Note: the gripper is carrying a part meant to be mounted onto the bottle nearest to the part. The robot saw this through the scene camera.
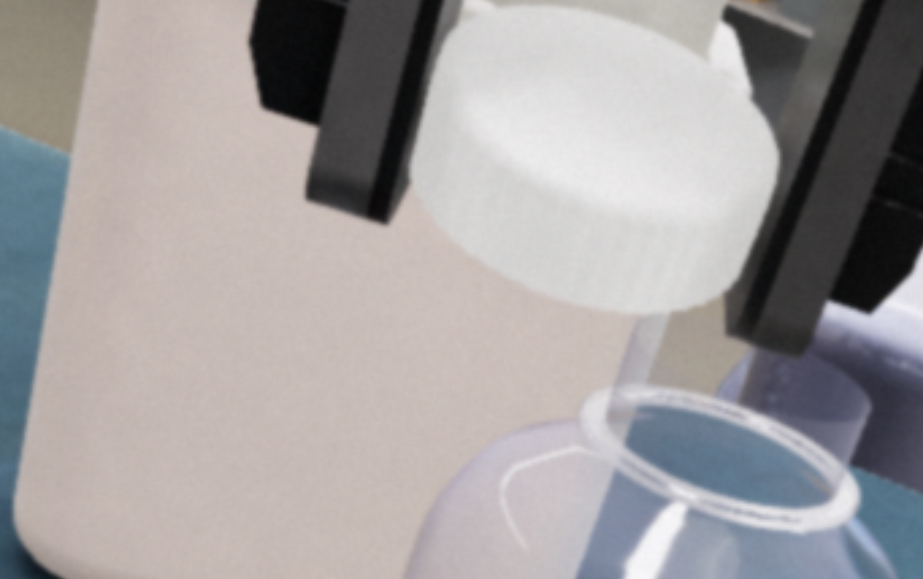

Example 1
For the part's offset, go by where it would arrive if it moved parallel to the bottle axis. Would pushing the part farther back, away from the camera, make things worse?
No
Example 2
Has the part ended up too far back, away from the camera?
No
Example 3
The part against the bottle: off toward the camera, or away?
toward the camera
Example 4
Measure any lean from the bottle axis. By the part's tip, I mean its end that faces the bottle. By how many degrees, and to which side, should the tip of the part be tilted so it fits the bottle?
2.4° to the right
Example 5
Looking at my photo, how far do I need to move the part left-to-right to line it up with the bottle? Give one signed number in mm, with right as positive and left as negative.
+20.3 mm
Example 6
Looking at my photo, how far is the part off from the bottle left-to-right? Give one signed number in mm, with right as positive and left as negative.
-20.3 mm
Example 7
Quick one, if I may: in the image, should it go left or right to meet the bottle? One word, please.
right
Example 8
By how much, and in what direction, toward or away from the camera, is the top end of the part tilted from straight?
20.5° toward the camera
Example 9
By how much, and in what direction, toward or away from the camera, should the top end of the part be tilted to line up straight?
20.5° away from the camera
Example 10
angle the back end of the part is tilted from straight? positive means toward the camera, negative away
+20.5°
